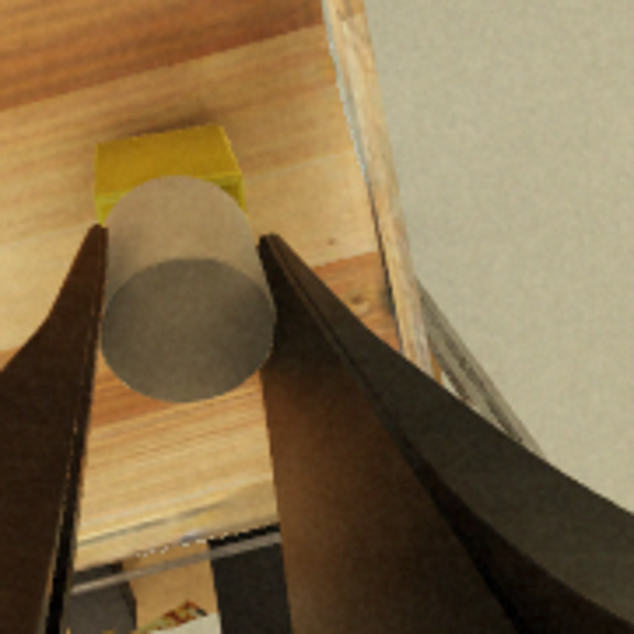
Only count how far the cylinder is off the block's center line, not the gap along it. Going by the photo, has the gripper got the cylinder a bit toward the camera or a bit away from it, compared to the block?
A bit toward the camera, 3 mm.

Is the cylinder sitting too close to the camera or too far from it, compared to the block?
Too close
